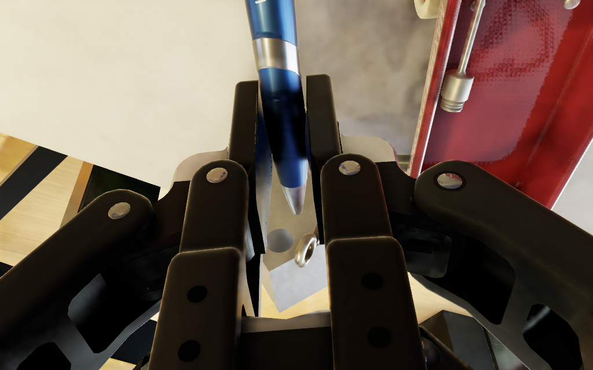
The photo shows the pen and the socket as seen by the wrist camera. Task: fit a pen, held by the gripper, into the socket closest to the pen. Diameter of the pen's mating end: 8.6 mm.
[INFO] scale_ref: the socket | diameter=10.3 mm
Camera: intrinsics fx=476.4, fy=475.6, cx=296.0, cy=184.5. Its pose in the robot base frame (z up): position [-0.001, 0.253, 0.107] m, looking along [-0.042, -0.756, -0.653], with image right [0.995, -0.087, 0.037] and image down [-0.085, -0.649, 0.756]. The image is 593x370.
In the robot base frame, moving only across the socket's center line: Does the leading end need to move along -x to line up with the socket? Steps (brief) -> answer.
Move right ≈ -7.6 mm, along [0.99, 0.00, -0.11]
Move to the far side ≈ 4.5 mm, along [-0.11, 0.00, -0.99]
x: -7.6 × 0.99 + 4.5 × -0.11 = -8.0 mm
Answer: yes
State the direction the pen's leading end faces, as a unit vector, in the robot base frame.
[0.00, -1.00, 0.10]
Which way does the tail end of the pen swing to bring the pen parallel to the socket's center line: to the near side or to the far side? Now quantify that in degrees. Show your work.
If it were straight, the pen would be seen about 38° from end-on
It's seen about 43° from end-on
Its tail end leans 43 - 38 = 5° to the far side, so its leading end points to the near side
Answer: 5 degrees to the near side
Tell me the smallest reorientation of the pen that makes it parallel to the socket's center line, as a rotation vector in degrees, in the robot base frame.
[6, 0, 0]
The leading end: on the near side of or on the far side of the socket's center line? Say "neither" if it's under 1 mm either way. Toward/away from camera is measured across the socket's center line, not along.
near side
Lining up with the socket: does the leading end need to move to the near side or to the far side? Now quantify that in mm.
4.5 mm to the far side
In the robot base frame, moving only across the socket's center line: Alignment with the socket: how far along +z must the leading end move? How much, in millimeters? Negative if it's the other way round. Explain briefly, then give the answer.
Move right ≈ -7.6 mm, along [0.99, 0.00, -0.11]
Move to the far side ≈ 4.5 mm, along [-0.11, 0.00, -0.99]
z: -7.6 × -0.11 + 4.5 × -0.99 = -3.6 mm
Answer: -3.6
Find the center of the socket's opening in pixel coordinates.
(279, 240)
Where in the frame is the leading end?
(297, 212)
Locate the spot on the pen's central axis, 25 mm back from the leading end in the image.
(289, 152)
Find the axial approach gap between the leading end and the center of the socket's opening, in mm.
20.1
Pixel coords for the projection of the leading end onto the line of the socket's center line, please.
(272, 205)
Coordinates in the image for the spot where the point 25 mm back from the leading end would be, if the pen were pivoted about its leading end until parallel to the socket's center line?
(289, 158)
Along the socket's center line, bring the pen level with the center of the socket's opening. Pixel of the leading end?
(302, 247)
